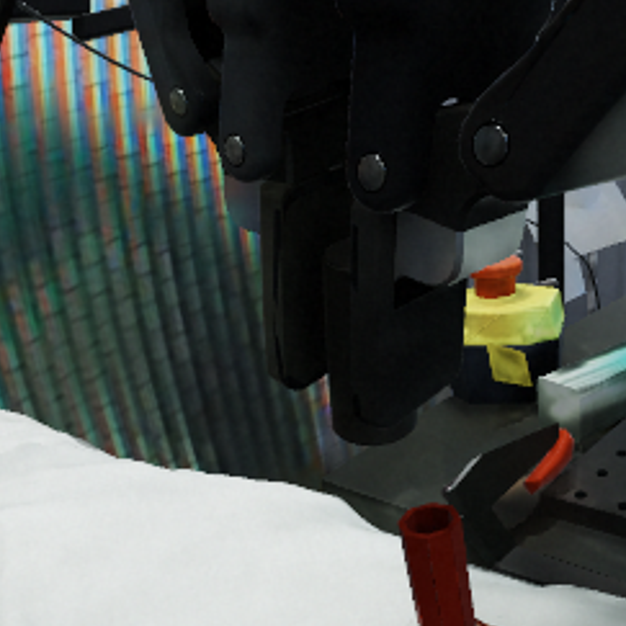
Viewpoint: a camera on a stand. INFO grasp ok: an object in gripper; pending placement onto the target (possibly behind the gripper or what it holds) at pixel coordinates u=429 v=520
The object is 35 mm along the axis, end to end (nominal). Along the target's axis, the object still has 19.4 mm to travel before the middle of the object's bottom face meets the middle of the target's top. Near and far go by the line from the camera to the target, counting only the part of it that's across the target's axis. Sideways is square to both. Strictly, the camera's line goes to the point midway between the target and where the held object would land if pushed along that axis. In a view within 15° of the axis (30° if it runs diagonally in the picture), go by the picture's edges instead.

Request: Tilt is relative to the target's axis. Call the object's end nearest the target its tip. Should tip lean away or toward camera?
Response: toward
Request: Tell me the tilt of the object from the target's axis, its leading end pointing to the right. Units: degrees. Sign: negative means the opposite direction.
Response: -6
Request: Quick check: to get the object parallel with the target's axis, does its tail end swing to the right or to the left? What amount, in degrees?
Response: left, 6 degrees
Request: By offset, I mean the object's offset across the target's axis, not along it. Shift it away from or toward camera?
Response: Toward
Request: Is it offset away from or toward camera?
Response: Away
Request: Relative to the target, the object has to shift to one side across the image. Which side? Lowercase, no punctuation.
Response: right
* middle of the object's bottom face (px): (374, 420)
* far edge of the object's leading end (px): (372, 396)
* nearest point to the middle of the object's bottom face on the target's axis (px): (416, 431)
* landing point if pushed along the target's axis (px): (389, 506)
